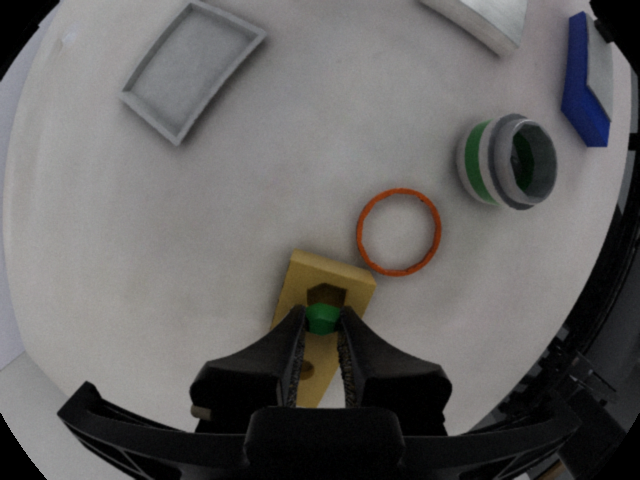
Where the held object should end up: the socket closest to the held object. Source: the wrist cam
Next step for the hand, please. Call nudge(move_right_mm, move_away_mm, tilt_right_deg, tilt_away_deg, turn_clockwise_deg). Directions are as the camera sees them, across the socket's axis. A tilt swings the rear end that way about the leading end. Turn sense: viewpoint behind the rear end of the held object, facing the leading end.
nudge(2.5, -5.6, 1, 1, 0)
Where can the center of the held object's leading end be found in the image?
(321, 313)
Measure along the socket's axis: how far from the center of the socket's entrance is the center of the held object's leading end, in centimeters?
0.37 cm
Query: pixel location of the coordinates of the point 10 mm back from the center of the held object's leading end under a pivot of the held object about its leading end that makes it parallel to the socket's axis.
(321, 324)
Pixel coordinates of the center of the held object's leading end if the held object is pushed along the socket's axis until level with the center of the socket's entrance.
(321, 310)
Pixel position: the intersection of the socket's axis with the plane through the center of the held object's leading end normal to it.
(326, 304)
